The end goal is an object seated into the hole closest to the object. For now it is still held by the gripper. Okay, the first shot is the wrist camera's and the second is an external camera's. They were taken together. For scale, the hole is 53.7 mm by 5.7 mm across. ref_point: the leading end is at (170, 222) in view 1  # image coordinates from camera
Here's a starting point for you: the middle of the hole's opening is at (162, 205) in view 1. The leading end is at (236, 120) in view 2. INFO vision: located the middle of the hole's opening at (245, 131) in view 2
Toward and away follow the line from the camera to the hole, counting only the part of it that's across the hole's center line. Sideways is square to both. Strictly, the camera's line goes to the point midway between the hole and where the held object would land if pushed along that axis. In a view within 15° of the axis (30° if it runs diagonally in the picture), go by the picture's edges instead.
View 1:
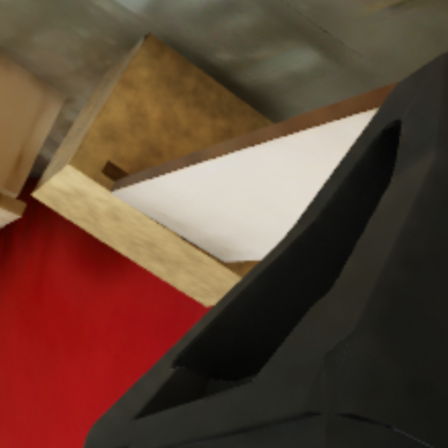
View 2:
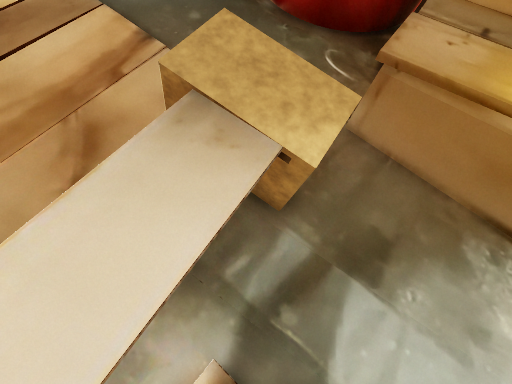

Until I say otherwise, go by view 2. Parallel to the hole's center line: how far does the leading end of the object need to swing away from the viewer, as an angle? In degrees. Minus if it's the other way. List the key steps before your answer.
If it were straight, the object would be seen about 57° from end-on
It's seen about 49° from end-on
Its back end leans 57 - 49 = 8° toward the viewer, so its leading end points away from the viewer
=> -8
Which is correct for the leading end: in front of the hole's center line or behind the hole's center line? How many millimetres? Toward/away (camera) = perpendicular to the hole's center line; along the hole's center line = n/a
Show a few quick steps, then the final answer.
View 2: leading end at (236, 120), hole at (245, 131)
View 1: leading end at (170, 222), hole at (162, 205)
Let g be the gap along the axis, d the offset away from view 2's camera, and s the offset to the right in view 2
s ≈ -6.7 mm
In view 2 it looks -1.0 mm out along the axis: 0.84 g + 0.54 d + 0.01 s = -1.0
In view 1 it looks -0.1 mm out along the axis: 0.43 g + 0.86 d - 0.27 s = -0.1
Solving: g = 0.5 mm, d = -2.5 mm
=> 2.5 mm in front
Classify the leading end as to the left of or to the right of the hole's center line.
Left
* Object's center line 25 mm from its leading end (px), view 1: (192, 218)
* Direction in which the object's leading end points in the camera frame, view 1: [-0.54, 0.07, 0.84]
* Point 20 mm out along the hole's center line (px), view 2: (222, 158)
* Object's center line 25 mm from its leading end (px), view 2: (206, 151)
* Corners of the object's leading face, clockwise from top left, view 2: (192, 88), (284, 145), (281, 151), (192, 96)
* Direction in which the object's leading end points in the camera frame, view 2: [0.49, -0.68, 0.54]
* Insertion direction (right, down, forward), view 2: [0.54, -0.73, 0.42]
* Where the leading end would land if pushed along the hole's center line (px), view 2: (237, 119)
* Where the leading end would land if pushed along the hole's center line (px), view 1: (170, 222)
